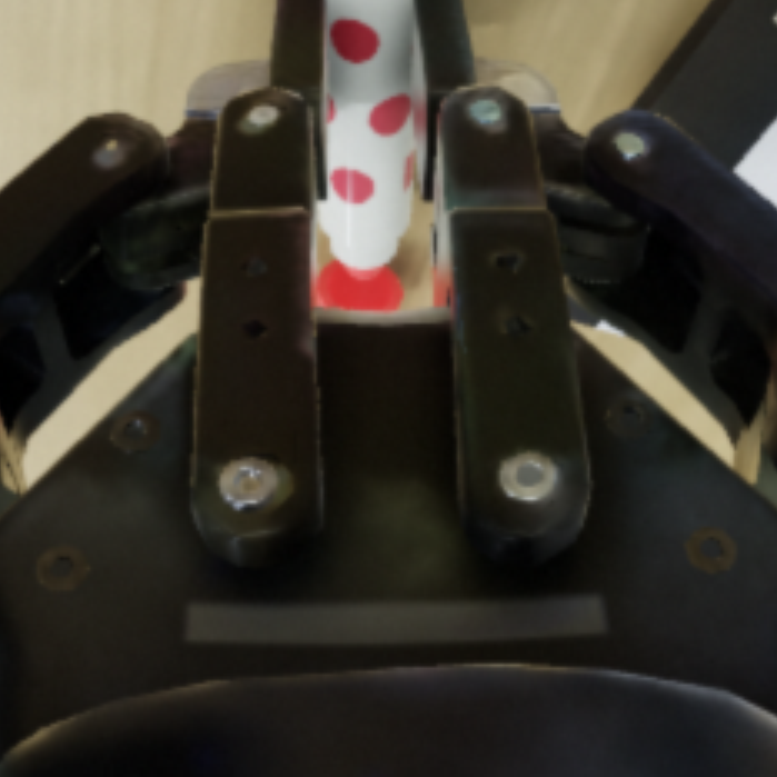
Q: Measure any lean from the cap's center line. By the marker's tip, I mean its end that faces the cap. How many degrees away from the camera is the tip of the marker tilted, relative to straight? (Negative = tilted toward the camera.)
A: 2°

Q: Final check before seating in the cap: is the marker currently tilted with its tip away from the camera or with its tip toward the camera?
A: It is tilted with its tip 2° away from the camera.

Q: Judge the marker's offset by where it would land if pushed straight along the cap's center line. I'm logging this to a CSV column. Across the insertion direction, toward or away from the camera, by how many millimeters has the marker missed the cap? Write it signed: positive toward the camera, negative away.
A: 3

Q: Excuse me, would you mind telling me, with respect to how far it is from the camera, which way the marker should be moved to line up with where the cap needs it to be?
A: Farther from the camera

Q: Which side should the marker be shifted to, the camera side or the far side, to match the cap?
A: The far side, 3 mm.

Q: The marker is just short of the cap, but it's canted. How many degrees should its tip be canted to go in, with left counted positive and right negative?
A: +9°

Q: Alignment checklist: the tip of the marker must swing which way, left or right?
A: left
